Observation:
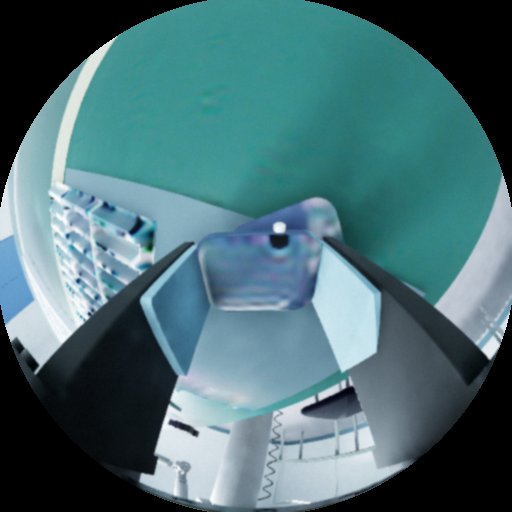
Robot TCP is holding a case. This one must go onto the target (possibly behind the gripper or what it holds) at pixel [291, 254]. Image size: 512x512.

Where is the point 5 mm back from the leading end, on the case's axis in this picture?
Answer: [259, 275]
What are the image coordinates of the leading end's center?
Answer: [259, 268]
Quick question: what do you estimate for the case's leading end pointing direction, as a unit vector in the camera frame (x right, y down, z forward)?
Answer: [0.00, -0.49, 0.87]
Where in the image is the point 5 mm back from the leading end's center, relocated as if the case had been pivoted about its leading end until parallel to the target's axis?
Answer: [257, 274]
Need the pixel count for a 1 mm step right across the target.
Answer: 2.4
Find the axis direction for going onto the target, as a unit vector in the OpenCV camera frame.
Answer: [0.16, -0.40, 0.90]
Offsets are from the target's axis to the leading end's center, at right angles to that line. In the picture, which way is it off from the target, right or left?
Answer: left
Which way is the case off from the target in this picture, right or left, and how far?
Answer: Left, 12.1 mm
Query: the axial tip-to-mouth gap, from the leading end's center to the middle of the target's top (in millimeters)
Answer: 8.7 mm
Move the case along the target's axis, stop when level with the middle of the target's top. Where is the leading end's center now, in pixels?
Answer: [262, 259]
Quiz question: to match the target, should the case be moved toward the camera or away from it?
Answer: Toward it
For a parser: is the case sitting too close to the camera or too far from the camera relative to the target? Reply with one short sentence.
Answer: It is too far from the camera.
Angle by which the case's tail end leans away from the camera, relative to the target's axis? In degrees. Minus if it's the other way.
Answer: 5
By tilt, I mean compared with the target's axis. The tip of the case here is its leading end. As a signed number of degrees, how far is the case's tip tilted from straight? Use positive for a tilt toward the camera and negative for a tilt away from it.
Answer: +5°
